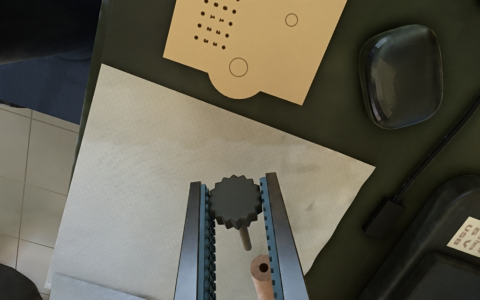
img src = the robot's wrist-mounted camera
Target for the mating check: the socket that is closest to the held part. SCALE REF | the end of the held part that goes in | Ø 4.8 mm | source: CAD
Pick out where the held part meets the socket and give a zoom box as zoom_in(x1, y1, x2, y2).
zoom_in(210, 200, 310, 300)
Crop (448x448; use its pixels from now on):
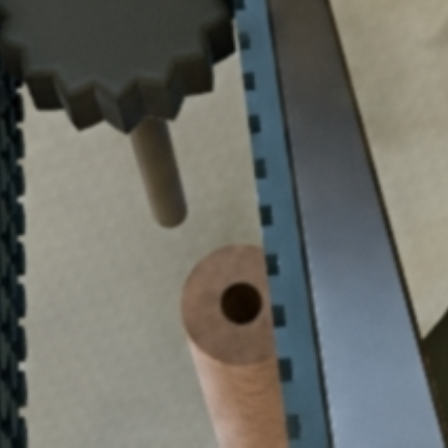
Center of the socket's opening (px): (241, 303)
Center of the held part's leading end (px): (170, 211)
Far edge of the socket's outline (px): (236, 283)
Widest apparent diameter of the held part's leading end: 36 px
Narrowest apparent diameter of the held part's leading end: 35 px
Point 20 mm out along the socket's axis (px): (229, 247)
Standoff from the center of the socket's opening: 0.024 m
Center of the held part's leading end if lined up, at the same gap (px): (227, 234)
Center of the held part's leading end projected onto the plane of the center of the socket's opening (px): (189, 282)
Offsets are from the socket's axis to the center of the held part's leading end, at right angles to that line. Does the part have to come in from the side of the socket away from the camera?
Yes
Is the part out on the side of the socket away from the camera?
Yes
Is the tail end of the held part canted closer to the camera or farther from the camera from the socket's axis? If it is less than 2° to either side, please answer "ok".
Closer
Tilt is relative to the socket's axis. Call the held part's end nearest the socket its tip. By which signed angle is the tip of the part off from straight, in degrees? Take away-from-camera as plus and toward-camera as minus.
+3°
